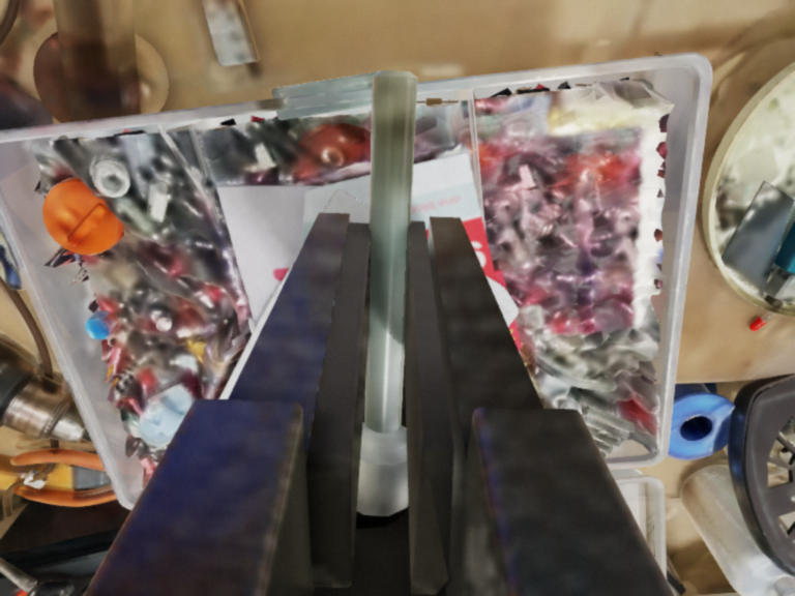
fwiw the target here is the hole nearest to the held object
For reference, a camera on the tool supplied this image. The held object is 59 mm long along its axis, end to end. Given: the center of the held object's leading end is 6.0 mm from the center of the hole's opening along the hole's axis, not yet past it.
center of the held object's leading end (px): [376, 499]
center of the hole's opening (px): [371, 495]
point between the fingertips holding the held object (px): [387, 269]
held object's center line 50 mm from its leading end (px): [399, 151]
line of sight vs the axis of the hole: 46°
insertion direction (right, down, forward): [0.08, 0.90, 0.42]
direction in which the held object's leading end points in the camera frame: [-0.07, 0.94, 0.34]
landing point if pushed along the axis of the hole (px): [380, 528]
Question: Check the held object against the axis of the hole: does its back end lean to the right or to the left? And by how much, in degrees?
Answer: right, 9°
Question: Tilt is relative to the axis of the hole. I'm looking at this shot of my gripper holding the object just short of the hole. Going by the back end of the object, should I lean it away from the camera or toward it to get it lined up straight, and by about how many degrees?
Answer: Toward the camera, 4°
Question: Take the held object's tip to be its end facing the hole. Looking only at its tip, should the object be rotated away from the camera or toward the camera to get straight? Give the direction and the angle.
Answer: Away from the camera, 4°
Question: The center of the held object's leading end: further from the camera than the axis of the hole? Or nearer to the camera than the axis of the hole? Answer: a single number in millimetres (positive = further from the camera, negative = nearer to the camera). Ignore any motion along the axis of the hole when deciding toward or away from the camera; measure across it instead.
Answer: -7.0
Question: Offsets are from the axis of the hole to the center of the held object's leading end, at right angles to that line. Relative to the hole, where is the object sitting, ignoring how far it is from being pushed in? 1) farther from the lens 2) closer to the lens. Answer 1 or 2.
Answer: 2
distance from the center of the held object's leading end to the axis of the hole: 7.1 mm
